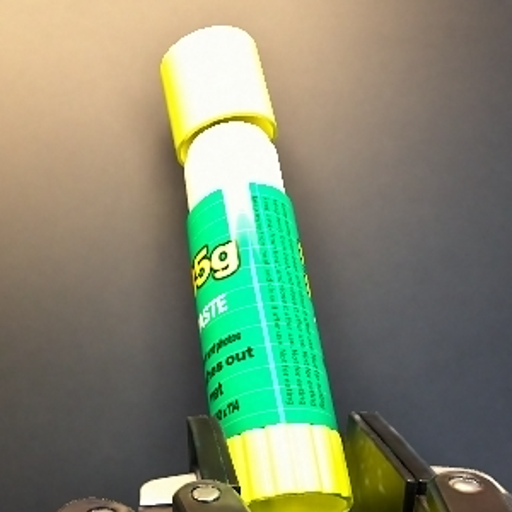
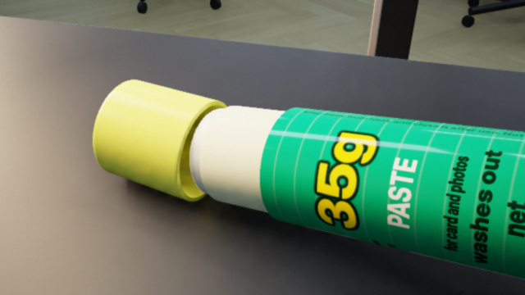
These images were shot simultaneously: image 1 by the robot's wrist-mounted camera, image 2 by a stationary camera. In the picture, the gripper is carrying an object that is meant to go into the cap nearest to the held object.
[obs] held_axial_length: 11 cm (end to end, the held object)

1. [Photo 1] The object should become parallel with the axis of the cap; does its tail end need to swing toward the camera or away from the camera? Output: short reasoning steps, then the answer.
If it were straight, the object would be seen about 59° from end-on
It's seen about 47° from end-on
Its tail end leans 59 - 47 = 12° toward the camera, so its leading end points away from the camera
Answer: Away

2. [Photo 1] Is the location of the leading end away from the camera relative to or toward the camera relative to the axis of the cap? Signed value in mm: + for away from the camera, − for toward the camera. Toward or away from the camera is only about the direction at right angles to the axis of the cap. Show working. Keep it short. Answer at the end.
Photo 1: leading end at [228, 153], cap at [226, 145]
Photo 2: leading end at [216, 151], cap at [206, 151]
Let g be the gap along the axis, d the offset away from photo 1's camera, and s the offset to the right in photo 1
s ≈ -0.1 mm
In photo 1 it looks 2.3 mm out along the axis: 0.85 g + 0.52 d = 2.3
In photo 2 it looks -0.9 mm across the axis (down is positive): 0.63 d - 0.78 s = -0.9
Solving: g = 3.7 mm, d = -1.6 mm
Answer: -1.6

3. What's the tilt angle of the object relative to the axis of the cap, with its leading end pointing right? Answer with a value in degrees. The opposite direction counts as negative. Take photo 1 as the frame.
3

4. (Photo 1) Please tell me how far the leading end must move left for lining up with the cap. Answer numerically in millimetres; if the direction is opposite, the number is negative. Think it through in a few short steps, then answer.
Leading end at [228, 153], cap at [226, 145]
Gap along the axis ≈ 3.7 mm
Pushed straight in, it lands at [225, 142]
Its miss has a component of 0.3 px left
Scale that way ≈ 3.45 px/mm
Offset = 0.3 / 3.45 = 0.1 mm
Answer: -0.1
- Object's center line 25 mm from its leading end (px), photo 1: [239, 220]
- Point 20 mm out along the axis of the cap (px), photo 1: [240, 205]
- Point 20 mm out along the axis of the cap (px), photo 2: [269, 170]
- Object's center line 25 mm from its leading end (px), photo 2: [292, 164]
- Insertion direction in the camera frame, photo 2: [-0.89, -0.26, 0.37]
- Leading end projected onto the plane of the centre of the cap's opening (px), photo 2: [206, 148]

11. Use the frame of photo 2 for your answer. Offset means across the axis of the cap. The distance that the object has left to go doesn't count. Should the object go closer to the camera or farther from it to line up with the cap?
Farther
